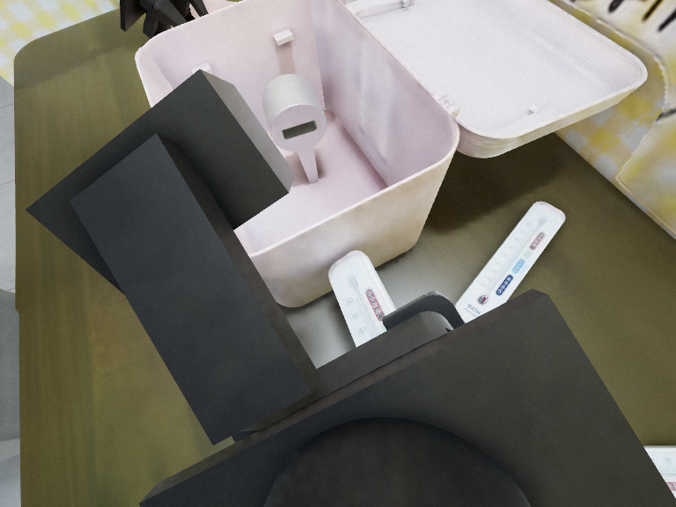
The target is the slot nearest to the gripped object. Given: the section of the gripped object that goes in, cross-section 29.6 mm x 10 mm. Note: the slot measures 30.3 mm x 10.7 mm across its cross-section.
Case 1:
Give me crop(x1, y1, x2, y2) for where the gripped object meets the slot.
crop(140, 70, 480, 410)
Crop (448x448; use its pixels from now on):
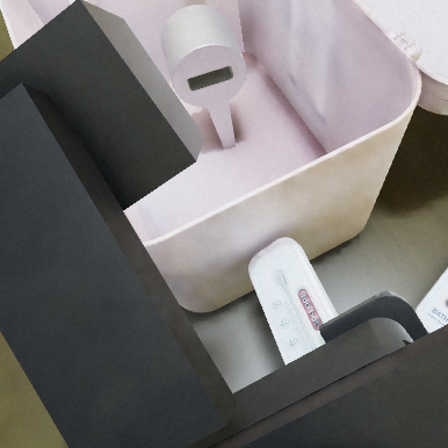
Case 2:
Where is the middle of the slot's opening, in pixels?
(210, 78)
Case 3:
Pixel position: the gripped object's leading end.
(270, 249)
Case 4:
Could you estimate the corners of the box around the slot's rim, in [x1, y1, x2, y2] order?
[186, 65, 234, 91]
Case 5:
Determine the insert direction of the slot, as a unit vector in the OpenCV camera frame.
[-0.30, -0.87, 0.40]
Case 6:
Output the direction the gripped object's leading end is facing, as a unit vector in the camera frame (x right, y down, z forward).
[-0.33, -0.73, 0.60]
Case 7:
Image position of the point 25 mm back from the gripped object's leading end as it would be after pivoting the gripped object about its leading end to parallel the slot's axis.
(285, 294)
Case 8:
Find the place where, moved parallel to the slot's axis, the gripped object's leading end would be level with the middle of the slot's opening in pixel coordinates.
(211, 80)
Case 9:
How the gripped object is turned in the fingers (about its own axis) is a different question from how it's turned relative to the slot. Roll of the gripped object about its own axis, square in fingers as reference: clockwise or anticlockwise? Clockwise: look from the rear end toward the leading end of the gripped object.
Anticlockwise
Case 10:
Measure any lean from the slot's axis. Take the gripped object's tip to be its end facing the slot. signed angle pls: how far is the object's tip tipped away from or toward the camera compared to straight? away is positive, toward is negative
+13°
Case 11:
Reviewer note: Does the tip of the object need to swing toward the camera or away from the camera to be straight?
The tip needs to swing 13° toward the camera.
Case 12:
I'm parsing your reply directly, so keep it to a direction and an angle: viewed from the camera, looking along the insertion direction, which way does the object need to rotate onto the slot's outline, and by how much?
clockwise 22°
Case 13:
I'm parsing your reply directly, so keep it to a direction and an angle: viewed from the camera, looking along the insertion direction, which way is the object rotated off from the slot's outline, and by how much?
counterclockwise 22°
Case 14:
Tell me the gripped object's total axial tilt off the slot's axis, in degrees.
14
